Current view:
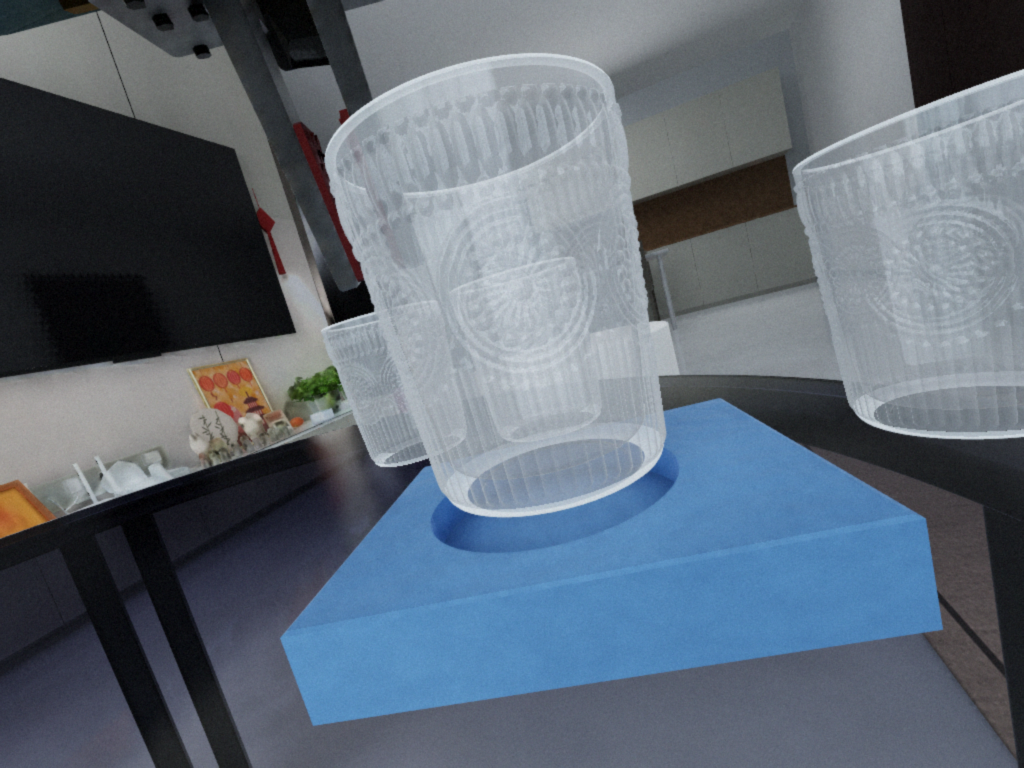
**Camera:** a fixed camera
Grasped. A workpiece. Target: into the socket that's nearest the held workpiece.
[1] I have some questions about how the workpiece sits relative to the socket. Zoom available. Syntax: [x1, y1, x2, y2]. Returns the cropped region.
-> [260, 60, 880, 680]
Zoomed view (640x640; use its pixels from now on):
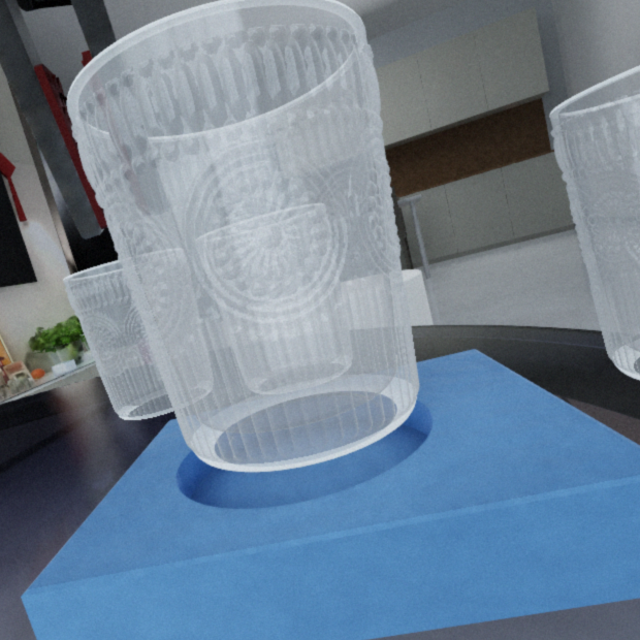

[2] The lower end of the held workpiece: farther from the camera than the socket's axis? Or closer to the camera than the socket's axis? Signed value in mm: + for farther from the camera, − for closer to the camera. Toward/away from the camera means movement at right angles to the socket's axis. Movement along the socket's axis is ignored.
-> 3

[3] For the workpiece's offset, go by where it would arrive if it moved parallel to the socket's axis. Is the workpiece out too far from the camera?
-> Yes

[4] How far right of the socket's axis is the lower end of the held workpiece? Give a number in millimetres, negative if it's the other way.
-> 2

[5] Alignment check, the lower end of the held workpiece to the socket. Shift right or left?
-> left

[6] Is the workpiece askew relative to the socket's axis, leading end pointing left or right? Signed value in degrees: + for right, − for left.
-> -0.9
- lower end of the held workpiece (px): [303, 423]
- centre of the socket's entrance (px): [300, 437]
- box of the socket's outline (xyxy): [176, 391, 432, 508]
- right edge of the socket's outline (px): [424, 404]
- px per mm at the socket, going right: 3.5
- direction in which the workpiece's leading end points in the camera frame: [0.25, 0.96, 0.13]
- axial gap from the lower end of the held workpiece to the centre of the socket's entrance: 3 mm
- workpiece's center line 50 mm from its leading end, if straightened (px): [258, 257]
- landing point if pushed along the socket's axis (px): [305, 432]
